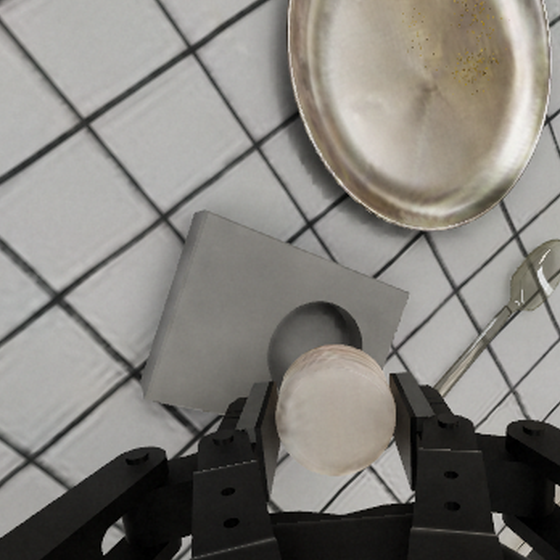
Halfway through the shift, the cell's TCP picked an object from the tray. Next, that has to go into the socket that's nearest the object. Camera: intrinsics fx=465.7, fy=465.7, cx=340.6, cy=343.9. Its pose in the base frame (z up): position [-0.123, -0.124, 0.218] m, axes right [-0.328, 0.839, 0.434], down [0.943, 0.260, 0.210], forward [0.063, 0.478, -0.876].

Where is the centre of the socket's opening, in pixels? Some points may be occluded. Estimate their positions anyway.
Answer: [317, 354]
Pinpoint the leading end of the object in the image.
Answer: [334, 398]
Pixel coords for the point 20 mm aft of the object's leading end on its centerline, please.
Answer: [336, 424]
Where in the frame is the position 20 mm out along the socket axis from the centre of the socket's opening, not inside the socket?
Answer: [338, 366]
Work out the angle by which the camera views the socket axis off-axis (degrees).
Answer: 26.8 degrees
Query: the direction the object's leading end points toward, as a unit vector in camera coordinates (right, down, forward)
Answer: [-0.04, -0.29, 0.96]
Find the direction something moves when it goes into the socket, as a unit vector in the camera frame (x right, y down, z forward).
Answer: [-0.43, -0.21, 0.88]
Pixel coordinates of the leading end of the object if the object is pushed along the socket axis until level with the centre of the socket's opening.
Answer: [302, 374]
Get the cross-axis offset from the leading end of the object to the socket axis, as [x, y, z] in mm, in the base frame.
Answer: [-9.6, 3.4, 0.0]
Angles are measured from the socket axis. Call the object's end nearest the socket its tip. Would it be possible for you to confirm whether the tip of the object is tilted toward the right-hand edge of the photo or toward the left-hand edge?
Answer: It is tilted toward the right-hand edge.
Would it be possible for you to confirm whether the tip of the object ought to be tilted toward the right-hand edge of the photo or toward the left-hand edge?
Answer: It ought to be tilted toward the left-hand edge.
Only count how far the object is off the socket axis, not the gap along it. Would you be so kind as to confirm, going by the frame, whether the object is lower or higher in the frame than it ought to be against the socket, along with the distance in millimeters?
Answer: Lower, 7.7 mm
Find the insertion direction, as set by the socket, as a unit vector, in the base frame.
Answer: [0.00, 0.00, -1.00]
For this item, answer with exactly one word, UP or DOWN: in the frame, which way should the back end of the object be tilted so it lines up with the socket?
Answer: UP
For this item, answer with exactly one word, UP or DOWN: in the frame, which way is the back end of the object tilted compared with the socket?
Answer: DOWN
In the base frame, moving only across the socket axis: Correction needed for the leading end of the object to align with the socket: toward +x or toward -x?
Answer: -x
